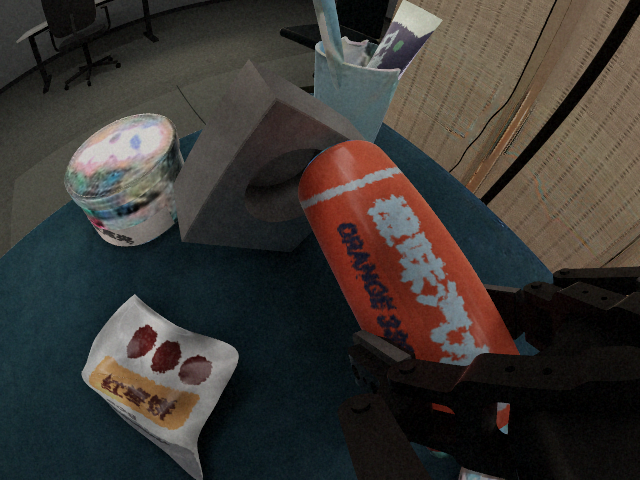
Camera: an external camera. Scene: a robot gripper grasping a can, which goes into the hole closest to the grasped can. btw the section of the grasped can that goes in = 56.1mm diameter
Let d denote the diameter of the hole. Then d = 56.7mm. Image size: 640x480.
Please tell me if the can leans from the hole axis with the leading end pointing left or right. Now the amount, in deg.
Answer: 0°
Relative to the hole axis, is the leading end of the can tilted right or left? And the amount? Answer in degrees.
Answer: 0°
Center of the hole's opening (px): (293, 189)
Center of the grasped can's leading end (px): (339, 173)
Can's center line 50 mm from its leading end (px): (384, 244)
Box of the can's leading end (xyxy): [298, 138, 377, 203]
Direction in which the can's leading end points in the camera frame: [-0.40, -0.79, 0.47]
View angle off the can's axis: 53°
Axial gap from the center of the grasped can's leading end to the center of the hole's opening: 3.0 mm
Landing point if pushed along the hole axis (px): (337, 170)
